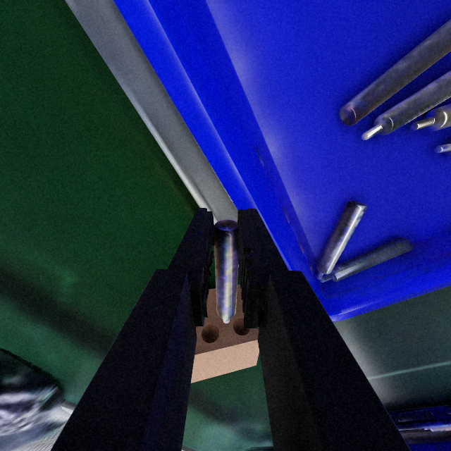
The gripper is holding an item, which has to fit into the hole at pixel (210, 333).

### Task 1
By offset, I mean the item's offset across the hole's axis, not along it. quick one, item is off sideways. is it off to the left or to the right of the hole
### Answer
to the right
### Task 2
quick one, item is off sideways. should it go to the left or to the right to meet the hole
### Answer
to the left
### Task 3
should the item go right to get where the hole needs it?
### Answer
no
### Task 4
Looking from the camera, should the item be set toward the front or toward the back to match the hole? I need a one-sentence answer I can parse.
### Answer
It should be set toward the back.
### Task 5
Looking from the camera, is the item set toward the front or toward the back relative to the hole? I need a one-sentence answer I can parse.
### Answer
It is set toward the front.
